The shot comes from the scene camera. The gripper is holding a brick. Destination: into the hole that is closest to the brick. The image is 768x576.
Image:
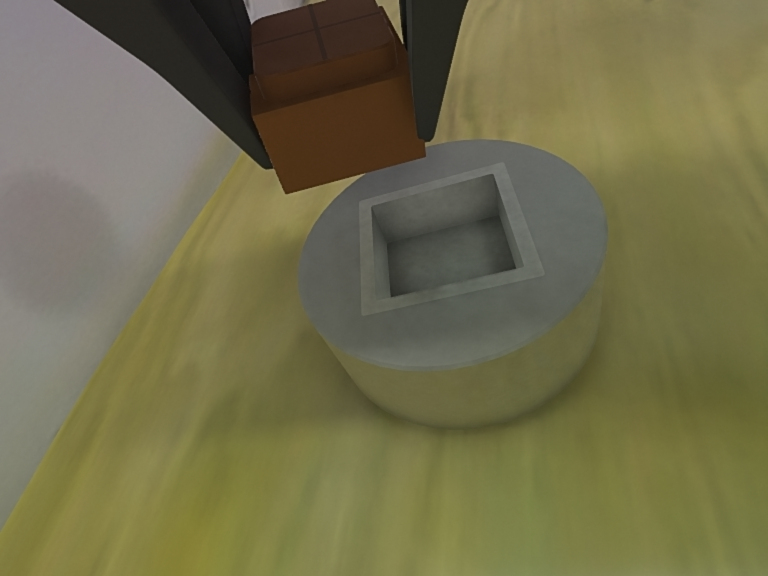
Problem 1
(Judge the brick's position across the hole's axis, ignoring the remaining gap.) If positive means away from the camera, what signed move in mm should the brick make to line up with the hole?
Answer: -20.5 mm

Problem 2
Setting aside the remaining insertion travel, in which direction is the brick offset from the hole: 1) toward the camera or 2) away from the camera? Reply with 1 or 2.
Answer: 2

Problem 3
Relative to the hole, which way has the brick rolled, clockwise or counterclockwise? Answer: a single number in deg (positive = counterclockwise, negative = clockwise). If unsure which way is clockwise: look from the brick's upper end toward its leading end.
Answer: 9

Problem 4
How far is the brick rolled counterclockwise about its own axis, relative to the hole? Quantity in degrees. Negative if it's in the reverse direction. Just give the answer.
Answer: 9

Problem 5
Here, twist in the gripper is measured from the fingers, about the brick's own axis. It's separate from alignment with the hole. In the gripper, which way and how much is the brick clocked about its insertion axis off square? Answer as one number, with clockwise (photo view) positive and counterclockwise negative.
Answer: -9°

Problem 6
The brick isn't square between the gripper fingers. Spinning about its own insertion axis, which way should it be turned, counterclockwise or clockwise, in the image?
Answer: clockwise

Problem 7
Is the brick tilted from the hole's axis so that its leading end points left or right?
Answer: left

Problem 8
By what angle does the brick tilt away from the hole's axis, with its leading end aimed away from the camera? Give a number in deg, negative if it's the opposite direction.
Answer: 4

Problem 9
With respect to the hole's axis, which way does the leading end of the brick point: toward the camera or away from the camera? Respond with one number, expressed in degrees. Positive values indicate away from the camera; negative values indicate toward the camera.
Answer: 4

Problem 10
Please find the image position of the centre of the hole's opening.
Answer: (438, 232)

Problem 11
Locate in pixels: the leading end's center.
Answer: (344, 134)

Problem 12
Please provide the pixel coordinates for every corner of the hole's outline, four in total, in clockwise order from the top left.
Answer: (371, 206), (493, 173), (524, 266), (375, 300)

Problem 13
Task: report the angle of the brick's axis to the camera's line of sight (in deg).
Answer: 57°

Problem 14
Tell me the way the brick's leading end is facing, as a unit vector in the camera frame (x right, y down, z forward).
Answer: [0.16, 0.60, 0.79]

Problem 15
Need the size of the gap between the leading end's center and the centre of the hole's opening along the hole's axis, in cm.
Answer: 2.10 cm

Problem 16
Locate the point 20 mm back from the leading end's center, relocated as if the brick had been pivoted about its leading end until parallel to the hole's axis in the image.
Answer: (310, 52)

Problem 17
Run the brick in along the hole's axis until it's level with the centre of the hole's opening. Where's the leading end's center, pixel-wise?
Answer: (371, 201)
